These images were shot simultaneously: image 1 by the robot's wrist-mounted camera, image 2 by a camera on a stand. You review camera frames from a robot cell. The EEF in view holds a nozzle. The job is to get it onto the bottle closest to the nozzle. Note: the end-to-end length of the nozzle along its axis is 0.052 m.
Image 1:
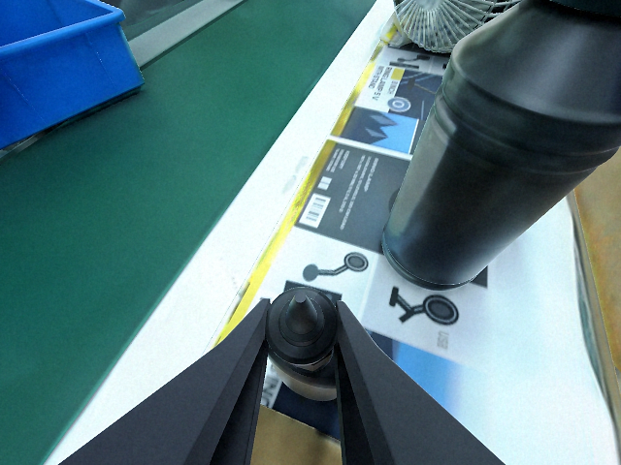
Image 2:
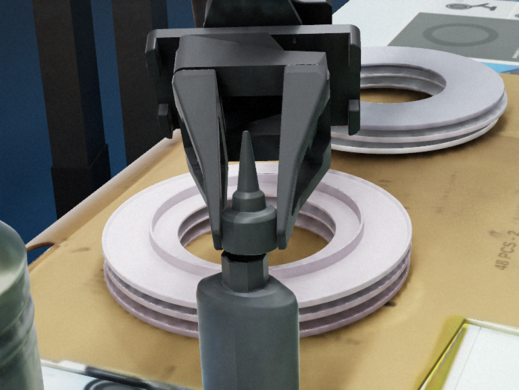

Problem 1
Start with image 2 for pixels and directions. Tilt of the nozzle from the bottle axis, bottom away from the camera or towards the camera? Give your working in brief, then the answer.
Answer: If it were straight, the nozzle would be seen about 62° from end-on
It's seen about 70° from end-on
Its back end leans 70 - 62 = 8° away from the camera, so its bottom points towards the camera
=> towards

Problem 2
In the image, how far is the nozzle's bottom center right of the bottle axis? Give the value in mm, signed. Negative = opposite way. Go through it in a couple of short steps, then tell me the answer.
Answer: Bottom at (250, 245), bottle at (244, 253)
Gap along the axis ≈ 5.0 mm
Pushed straight on, it lands at (250, 254)
Its miss has a component of 6.3 px right
Scale that way ≈ 2.24 px/mm
Offset = 6.3 / 2.24 = 2.8 mm
=> 2.8

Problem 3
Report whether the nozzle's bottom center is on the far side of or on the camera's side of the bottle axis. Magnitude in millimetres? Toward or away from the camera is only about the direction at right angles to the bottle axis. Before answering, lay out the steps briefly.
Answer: Image 2: bottom at (250, 245), bottle at (244, 253)
Image 1: bottom at (302, 329), bottle at (309, 337)
Let g be the gap along the axis, d the offset away from image 2's camera, and s the offset to the right in image 2
s ≈ 2.8 mm
In image 2 it looks 3.4 mm out along the axis: 0.88 g + 0.48 d = 3.4
In image 1 it looks 3.0 mm out along the axis: 0.24 g - 0.97 d - 0.09 s = 3.0
Solving: g = 5.0 mm, d = -2.1 mm
=> camera's side, 2.1 mm
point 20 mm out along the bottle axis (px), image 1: (310, 322)
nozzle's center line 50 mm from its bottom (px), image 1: (300, 299)
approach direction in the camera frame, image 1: [-0.01, 0.57, 0.82]
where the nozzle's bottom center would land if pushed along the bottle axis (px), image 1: (302, 332)

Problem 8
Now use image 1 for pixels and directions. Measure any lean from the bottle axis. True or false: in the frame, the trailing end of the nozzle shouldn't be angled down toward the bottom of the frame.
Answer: True

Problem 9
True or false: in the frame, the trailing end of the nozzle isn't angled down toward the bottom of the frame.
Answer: False

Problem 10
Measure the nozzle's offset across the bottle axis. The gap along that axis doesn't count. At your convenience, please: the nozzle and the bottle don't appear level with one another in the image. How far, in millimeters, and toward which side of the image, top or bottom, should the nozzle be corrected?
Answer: Toward the bottom, 1.9 mm

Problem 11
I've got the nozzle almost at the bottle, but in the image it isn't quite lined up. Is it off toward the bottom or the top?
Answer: top
